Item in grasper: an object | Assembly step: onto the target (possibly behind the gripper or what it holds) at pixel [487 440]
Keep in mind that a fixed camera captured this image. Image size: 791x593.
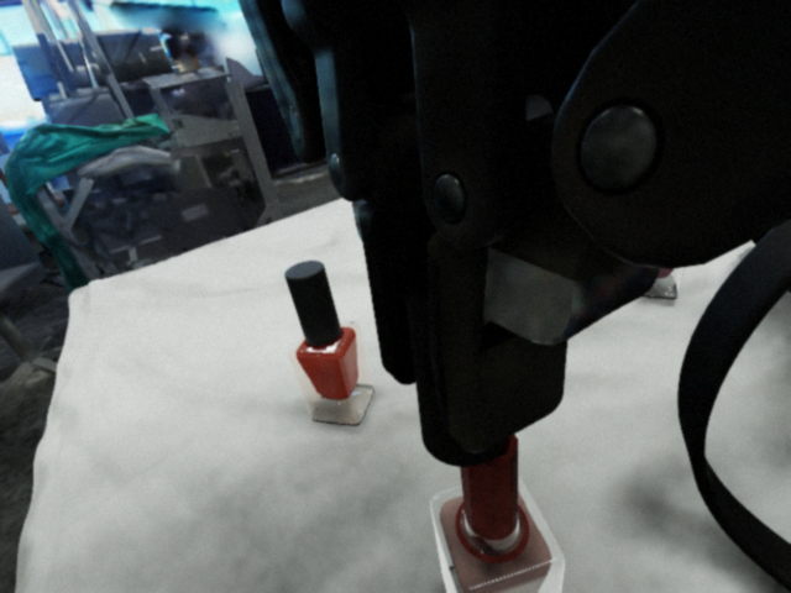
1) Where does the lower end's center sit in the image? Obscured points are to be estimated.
[461, 434]
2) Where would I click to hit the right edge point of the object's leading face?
[503, 434]
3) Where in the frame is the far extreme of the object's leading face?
[460, 406]
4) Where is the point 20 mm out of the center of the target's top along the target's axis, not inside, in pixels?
[483, 369]
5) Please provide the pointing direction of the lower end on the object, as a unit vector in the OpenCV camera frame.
[0.11, 0.88, 0.45]
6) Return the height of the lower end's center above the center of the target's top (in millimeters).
3.4 mm
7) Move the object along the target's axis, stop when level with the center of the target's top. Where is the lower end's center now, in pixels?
[462, 445]
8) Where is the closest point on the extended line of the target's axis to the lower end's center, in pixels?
[486, 429]
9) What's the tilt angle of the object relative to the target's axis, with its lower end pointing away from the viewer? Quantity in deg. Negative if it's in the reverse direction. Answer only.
-4
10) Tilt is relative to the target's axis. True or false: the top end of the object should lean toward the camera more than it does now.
True
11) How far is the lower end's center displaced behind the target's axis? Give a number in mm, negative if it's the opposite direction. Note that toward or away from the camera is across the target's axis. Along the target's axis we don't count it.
-1.2
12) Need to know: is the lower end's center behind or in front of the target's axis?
In front
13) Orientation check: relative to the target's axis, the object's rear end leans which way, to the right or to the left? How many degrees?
Right, 2 degrees
